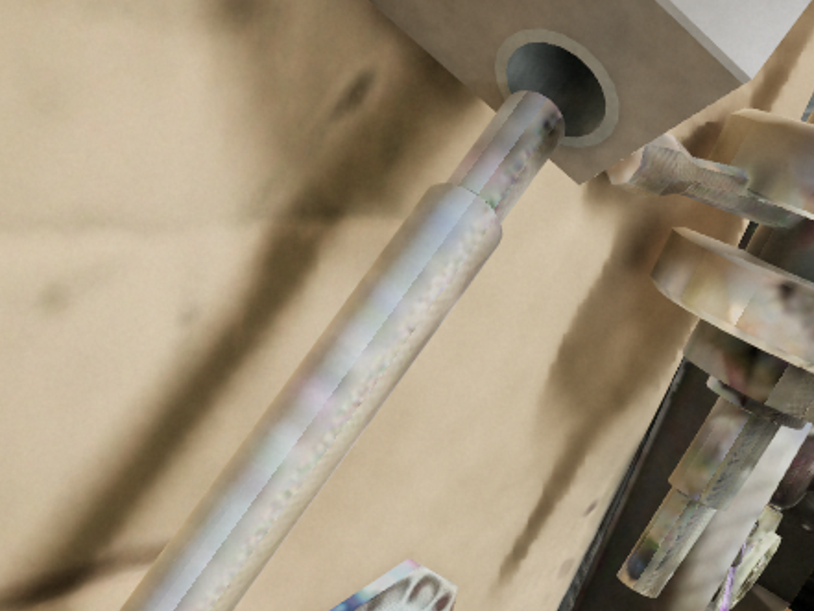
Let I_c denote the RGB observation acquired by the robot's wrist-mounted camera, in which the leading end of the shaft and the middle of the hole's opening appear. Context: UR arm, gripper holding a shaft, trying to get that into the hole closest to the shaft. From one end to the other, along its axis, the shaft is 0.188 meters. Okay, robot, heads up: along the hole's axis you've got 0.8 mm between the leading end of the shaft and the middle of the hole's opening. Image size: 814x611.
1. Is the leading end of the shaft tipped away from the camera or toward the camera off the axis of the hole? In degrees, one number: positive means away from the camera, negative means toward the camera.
1

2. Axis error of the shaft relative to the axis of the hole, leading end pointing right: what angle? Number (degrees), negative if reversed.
-1

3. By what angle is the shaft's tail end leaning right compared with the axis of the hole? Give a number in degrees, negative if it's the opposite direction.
1

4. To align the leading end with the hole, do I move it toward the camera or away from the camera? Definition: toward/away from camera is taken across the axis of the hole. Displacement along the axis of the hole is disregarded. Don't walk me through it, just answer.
Toward

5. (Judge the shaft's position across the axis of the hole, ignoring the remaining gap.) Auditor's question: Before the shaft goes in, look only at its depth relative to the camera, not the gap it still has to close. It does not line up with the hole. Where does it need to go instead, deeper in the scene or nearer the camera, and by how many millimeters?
Nearer the camera, 7.0 mm

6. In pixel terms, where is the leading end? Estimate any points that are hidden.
(534, 119)

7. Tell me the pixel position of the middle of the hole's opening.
(554, 92)

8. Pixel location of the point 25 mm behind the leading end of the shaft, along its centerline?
(425, 271)

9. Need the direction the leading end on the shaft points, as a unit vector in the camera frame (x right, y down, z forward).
[0.58, -0.81, 0.02]

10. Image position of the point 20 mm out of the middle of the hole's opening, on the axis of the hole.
(457, 221)

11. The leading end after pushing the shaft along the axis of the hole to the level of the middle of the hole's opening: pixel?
(537, 114)

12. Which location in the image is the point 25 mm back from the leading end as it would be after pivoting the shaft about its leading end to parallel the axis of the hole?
(421, 269)
